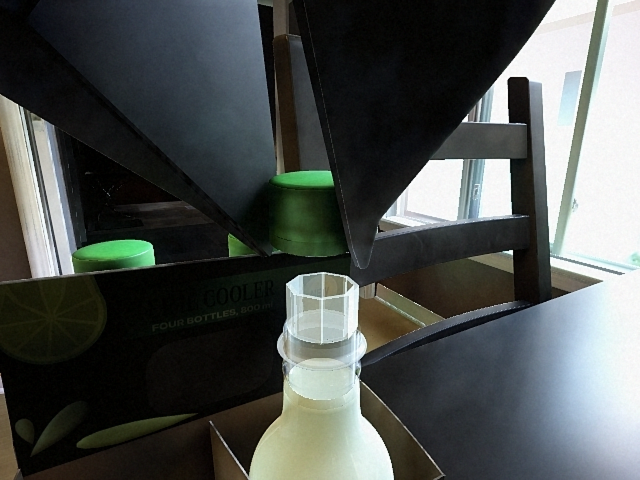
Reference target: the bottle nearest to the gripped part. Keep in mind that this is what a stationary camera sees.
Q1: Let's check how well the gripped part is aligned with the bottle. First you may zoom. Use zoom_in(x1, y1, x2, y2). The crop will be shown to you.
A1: zoom_in(230, 150, 410, 330)
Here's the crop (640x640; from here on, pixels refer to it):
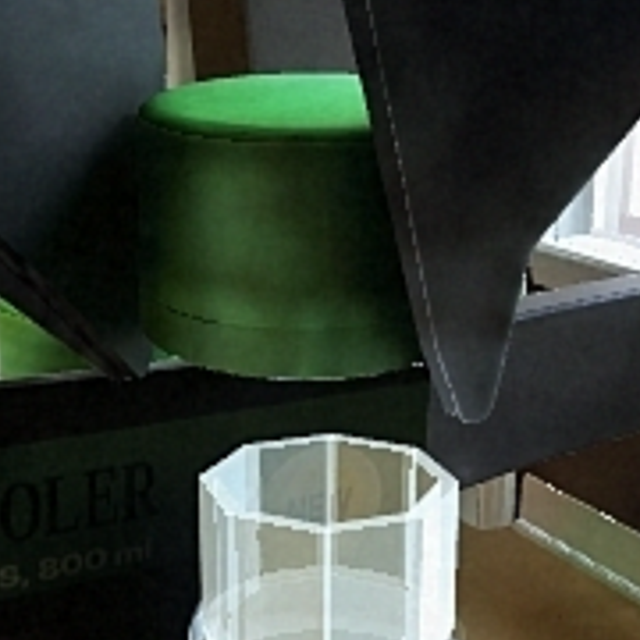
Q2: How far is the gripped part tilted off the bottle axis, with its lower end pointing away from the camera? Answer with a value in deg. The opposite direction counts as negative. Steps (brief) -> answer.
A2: If it were straight, the gripped part would be seen about 75° from end-on
It's seen about 70° from end-on
Its top leans 75 - 70 = 5° closer to the camera, so its lower end points farther from the camera
So: 5
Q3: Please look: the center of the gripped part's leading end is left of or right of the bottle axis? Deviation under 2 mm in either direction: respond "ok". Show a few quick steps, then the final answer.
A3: Lower end at (309, 315), bottle at (327, 479)
Gap along the axis ≈ 13.6 mm
Pushed straight on, it lands at (309, 481)
Its miss has a component of 18.3 px left
Scale that way ≈ 12.55 px/mm
Offset = 18.3 / 12.55 = 1.5 mm
So: ok
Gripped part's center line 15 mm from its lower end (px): (307, 122)
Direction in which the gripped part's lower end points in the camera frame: [0.00, 0.94, 0.35]
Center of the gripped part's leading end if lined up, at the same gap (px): (328, 314)
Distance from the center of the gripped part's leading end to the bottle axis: 1.5 mm
